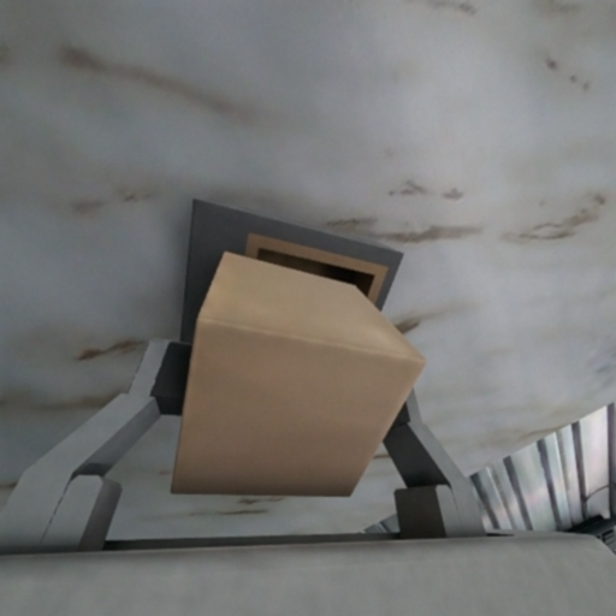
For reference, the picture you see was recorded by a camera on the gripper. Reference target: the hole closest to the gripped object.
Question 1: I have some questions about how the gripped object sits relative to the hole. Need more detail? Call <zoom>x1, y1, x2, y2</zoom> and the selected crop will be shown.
<zoom>100, 140, 440, 480</zoom>
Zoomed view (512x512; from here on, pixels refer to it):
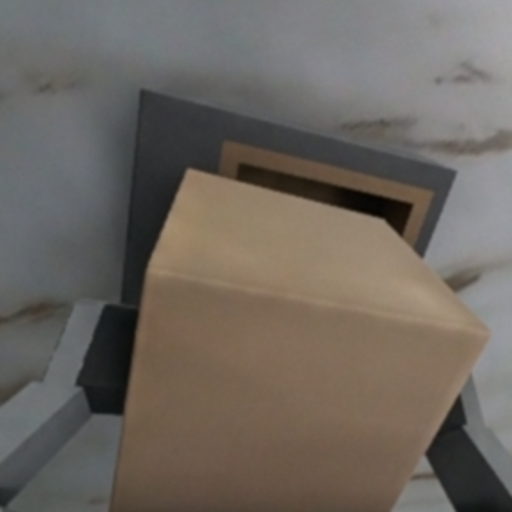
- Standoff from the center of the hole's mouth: 15.9 mm
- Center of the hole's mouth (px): [308, 265]
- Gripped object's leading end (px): [267, 282]
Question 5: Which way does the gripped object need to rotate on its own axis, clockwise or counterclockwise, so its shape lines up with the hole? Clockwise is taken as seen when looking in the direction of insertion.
Counterclockwise
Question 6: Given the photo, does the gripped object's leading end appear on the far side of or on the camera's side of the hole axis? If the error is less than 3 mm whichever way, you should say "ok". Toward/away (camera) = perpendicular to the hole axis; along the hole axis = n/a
Camera's side
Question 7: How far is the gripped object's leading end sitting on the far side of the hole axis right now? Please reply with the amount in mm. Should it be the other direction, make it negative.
-5.0
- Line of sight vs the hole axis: 26°
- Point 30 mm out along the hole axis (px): [322, 308]
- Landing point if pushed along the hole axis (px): [265, 261]
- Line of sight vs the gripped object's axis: 29°
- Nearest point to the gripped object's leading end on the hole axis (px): [315, 285]
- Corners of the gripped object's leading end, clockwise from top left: [187, 167], [385, 218], [326, 366], [155, 342]
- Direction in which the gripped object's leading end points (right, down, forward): [-0.16, -0.42, 0.89]
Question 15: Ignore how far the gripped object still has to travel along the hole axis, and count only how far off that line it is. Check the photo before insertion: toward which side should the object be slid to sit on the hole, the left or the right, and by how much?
The right, 15.0 mm
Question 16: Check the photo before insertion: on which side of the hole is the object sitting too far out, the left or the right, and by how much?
The left, 15.0 mm
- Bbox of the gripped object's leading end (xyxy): [155, 167, 385, 366]
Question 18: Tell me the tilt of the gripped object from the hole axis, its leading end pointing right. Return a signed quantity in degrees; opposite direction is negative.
0
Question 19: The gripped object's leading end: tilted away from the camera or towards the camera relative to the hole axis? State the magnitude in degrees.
2° towards
